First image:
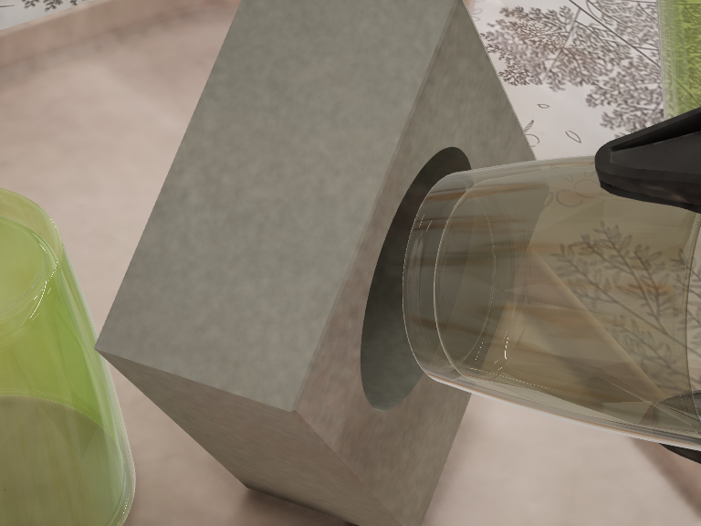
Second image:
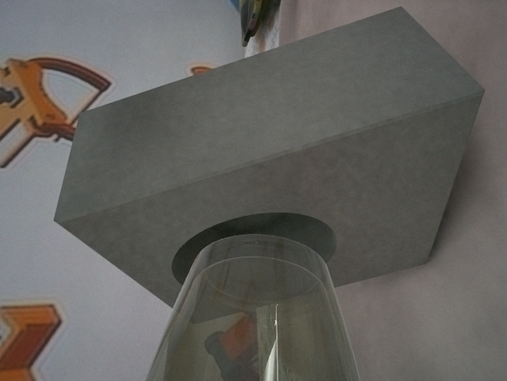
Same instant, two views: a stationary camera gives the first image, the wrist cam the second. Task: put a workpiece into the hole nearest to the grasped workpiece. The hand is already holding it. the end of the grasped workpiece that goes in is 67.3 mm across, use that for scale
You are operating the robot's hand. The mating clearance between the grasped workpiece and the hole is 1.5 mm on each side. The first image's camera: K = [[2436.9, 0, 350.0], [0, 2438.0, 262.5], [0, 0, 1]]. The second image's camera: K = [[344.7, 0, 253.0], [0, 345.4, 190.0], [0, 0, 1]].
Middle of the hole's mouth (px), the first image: (419, 279)
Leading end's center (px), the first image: (449, 277)
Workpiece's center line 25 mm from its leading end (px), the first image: (538, 284)
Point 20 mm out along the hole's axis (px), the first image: (491, 300)
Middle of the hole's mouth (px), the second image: (256, 261)
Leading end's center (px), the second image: (260, 272)
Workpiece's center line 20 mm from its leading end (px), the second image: (257, 321)
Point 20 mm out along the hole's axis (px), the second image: (264, 307)
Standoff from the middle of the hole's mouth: 7 mm
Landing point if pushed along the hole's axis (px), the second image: (257, 257)
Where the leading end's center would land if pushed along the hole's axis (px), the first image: (425, 270)

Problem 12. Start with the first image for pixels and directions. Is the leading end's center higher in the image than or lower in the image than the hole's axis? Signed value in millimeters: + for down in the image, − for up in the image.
-3

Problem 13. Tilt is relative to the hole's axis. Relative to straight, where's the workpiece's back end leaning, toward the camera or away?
It's leaning toward the camera.

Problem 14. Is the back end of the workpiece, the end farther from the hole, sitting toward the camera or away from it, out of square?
Toward the camera

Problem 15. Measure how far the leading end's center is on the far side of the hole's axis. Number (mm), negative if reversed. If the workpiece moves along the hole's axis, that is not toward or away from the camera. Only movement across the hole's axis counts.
2

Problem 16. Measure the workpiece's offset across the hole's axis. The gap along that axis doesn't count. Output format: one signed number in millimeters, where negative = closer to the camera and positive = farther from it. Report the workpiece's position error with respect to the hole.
2

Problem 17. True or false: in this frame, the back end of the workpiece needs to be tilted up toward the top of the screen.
False

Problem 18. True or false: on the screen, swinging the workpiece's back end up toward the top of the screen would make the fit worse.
True

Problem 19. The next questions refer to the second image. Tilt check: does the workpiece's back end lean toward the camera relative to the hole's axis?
Yes

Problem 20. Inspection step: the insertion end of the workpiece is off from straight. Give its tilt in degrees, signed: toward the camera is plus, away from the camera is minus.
-6°
